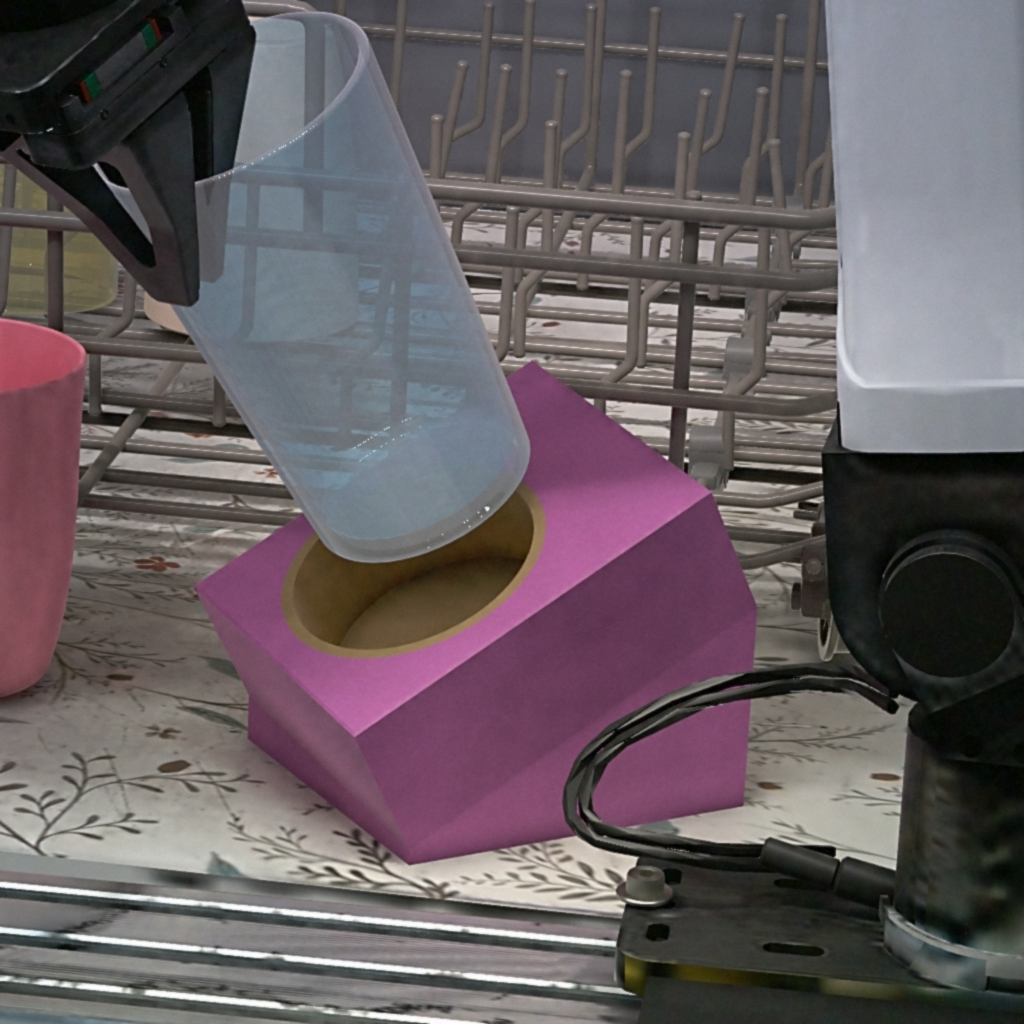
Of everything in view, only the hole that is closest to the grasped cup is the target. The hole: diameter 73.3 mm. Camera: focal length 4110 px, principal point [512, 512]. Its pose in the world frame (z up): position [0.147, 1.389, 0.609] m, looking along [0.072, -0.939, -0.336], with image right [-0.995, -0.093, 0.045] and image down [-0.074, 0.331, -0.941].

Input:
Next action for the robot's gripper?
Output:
Swing the grasped cup's tail end 2° to the right and 4° toward the viewer, pivoting on its leading end. Move the grasped cup 12 mm to the left and 16 mm toward the viewer. Then guide it straight in.
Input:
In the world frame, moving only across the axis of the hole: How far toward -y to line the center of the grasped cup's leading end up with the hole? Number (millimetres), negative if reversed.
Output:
-18
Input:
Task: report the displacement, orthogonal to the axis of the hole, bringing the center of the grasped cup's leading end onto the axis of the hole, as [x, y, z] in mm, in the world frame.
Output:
[4.4, 17.7, -8.5]
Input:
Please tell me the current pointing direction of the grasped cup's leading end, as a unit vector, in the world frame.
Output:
[-0.39, -0.28, -0.87]
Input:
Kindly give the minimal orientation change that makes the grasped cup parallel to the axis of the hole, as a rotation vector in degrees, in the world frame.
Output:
[-3, -3, 2]
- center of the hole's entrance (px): [412, 560]
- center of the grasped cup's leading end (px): [425, 489]
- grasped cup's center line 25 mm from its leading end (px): [391, 422]
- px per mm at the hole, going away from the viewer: 2.1
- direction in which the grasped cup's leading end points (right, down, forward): [0.38, 0.76, 0.53]
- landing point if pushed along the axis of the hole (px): [436, 513]
